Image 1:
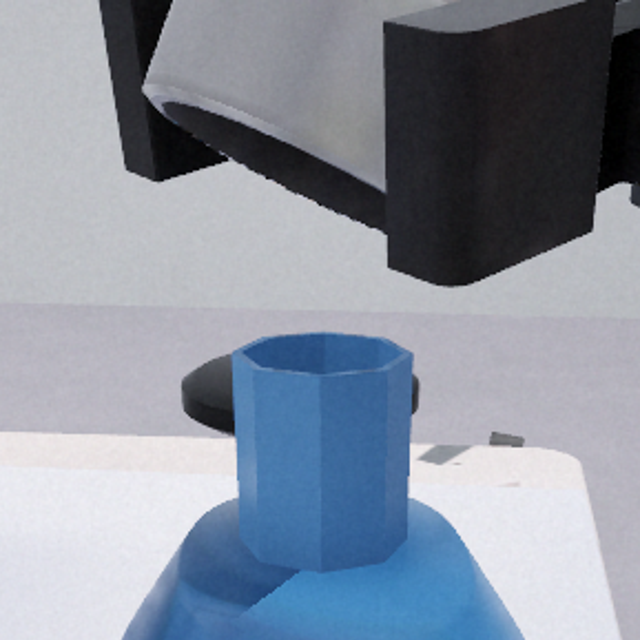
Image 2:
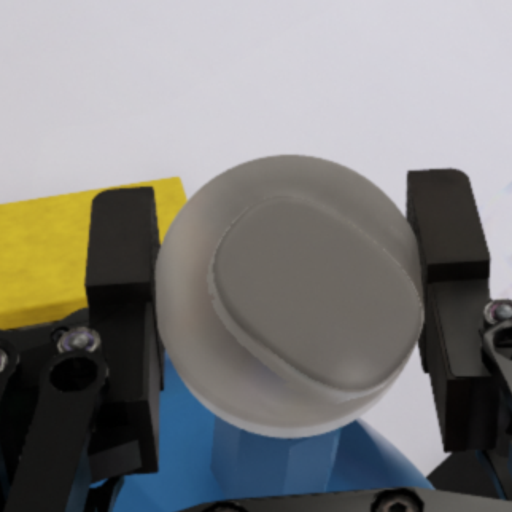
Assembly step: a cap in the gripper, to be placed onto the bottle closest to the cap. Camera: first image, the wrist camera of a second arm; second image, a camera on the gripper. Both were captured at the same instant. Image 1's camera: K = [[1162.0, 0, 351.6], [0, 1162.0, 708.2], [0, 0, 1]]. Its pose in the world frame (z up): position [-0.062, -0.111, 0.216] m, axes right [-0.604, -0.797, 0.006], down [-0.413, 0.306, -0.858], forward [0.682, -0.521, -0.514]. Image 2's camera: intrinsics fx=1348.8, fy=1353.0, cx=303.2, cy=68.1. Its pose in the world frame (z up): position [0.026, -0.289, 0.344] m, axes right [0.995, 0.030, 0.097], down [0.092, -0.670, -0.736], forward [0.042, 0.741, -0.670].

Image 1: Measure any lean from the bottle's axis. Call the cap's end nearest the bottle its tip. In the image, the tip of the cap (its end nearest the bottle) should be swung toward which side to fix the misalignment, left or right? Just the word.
right
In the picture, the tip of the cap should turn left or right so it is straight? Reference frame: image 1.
right
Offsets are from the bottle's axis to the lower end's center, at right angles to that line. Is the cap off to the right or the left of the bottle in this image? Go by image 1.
The left
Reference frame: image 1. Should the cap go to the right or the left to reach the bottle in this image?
The right
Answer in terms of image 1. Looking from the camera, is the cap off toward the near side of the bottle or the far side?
Near side
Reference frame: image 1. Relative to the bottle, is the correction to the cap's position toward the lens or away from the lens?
Away from the lens
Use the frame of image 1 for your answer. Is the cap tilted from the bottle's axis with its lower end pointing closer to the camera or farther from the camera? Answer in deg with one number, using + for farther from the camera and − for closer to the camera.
-14
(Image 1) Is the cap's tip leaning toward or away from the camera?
It's leaning toward the camera.
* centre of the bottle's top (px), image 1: (322, 352)
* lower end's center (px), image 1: (312, 180)
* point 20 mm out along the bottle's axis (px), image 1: (320, 132)
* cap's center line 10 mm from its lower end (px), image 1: (355, 71)
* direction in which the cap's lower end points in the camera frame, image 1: [-0.40, 0.88, 0.25]
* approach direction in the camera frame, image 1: [-0.01, 0.86, 0.51]
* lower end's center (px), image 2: (289, 305)
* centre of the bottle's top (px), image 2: (284, 387)
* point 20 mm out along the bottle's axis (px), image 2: (297, 297)
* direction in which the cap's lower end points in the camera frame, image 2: [-0.02, 0.35, 0.94]
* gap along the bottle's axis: 16.1 mm
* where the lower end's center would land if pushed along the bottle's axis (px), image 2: (279, 377)
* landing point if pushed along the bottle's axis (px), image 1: (313, 356)
